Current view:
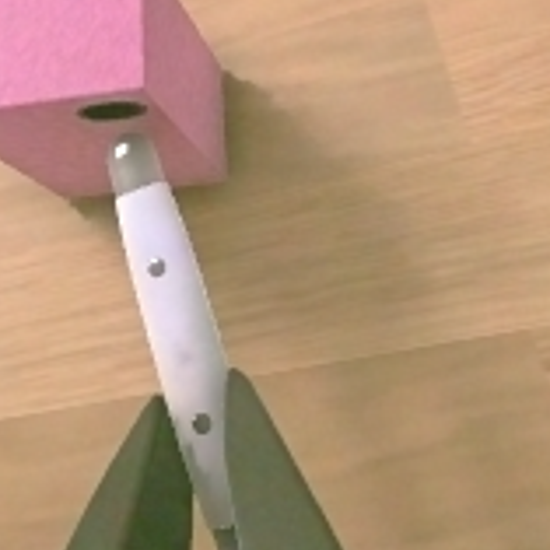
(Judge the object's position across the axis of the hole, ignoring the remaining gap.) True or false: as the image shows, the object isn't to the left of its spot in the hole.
True

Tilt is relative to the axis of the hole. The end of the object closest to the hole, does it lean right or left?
It leans left.
